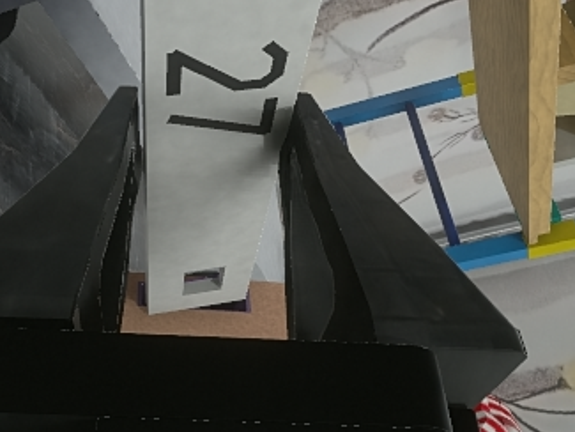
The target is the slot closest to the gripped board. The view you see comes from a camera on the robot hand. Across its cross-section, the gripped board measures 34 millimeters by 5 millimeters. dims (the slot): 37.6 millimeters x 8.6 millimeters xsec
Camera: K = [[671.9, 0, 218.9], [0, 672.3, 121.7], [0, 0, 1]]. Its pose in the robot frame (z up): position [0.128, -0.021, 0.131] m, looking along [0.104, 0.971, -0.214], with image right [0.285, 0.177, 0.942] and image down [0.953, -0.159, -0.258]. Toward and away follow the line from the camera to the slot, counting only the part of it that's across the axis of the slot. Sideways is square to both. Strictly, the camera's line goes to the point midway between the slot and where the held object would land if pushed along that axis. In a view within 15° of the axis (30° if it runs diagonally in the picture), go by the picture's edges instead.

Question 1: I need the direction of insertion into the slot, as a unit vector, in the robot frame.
[0.63, 0.55, -0.55]

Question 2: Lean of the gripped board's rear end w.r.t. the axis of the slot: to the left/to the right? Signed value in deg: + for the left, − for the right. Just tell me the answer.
8

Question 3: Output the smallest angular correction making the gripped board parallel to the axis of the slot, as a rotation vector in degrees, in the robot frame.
[-8, 6, -3]

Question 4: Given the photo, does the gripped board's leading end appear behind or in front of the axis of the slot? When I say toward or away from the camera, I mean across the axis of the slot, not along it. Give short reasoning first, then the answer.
Leading end at [196, 300], slot at [194, 297]
Gap along the axis ≈ 3.5 mm
Pushed straight in, it lands at [193, 305]
Its miss has a component of 7.5 px toward the viewer
Scale that way ≈ 2.56 px/mm
Offset = 7.5 / 2.56 = 2.9 mm
So: in front

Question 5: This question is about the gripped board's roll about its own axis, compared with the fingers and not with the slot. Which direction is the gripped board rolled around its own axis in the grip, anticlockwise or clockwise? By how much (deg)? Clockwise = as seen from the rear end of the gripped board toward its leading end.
12° anticlockwise

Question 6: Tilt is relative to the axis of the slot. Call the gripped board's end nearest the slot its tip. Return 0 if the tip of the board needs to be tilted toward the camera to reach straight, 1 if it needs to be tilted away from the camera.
0

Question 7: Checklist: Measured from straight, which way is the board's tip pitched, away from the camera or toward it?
The tip is pitched 7° away from the camera.

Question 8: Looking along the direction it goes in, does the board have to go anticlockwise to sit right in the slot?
No

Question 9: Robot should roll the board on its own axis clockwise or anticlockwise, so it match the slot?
clockwise
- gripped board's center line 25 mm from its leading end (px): [199, 267]
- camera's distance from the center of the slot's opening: 24.5 cm
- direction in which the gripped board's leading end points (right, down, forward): [-0.08, 0.62, 0.78]
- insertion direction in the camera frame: [-0.25, 0.65, 0.72]
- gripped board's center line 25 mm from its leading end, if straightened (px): [213, 264]
